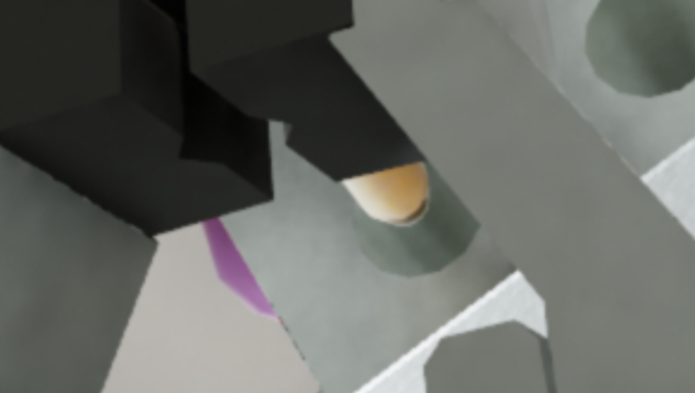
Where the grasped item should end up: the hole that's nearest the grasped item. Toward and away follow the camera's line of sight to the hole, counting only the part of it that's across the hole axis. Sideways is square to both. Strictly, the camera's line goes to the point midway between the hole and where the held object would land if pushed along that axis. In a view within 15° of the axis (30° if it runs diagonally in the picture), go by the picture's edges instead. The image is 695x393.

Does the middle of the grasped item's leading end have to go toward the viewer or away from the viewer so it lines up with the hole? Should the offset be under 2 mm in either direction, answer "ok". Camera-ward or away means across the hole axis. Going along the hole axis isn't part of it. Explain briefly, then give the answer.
Leading end at (407, 206), hole at (417, 210)
Gap along the axis ≈ 1.9 mm
Pushed straight in, it lands at (417, 217)
Its miss has a component of 4.9 px toward the viewer
Scale that way ≈ 12.29 px/mm
Offset = 4.9 / 12.29 = 0.4 mm
=> ok
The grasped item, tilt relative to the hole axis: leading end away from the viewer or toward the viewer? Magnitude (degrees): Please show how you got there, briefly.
If it were straight, the grasped item would be seen about 31° from end-on
It's seen about 42° from end-on
Its back end leans 42 - 31 = 11° away from the viewer, so its leading end points toward the viewer
=> Toward, 11°
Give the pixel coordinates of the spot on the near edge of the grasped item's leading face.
(424, 224)
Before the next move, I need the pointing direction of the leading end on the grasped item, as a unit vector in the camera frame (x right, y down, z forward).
[0.42, 0.64, 0.64]
